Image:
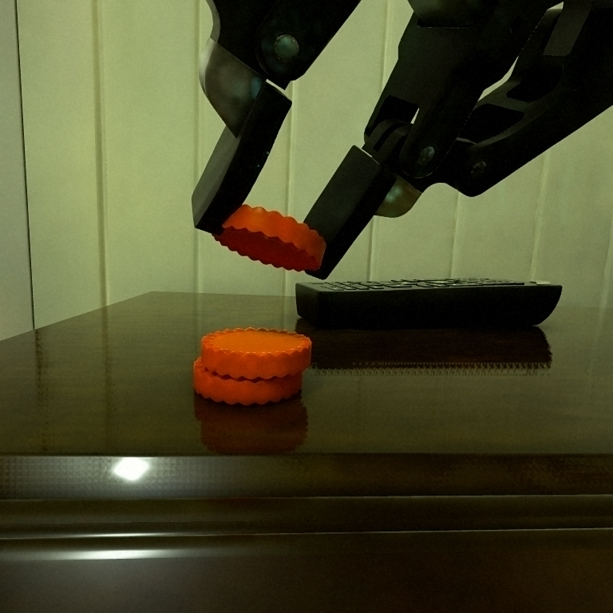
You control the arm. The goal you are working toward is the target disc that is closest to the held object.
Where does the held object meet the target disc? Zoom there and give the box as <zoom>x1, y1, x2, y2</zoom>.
<zoom>100, 170, 330, 400</zoom>
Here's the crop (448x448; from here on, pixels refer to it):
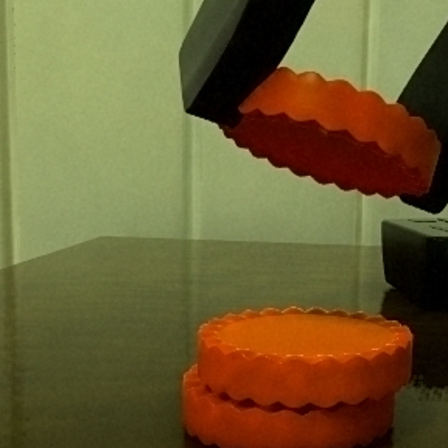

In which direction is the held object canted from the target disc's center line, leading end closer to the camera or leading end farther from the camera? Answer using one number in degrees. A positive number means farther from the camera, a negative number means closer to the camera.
-15

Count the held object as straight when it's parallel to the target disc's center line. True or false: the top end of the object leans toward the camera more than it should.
False

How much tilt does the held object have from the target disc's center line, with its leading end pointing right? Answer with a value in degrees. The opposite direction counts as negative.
-15

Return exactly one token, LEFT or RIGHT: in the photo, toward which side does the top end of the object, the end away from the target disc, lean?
RIGHT

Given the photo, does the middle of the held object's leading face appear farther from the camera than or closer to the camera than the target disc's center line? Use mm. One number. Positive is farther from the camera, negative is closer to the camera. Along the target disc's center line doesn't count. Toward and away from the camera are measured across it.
0

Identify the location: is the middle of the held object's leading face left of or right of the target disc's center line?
Right

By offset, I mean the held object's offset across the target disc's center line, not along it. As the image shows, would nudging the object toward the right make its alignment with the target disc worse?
Yes
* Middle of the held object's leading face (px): (324, 161)
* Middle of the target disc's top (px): (307, 328)
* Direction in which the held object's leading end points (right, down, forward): [-0.27, 0.95, -0.14]
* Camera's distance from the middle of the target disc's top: 10.9 cm
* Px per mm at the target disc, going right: 6.7
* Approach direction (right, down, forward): [-0.05, 0.99, 0.15]
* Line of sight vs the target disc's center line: 76 degrees
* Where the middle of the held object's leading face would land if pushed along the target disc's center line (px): (319, 328)
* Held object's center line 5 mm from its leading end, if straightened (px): (325, 126)
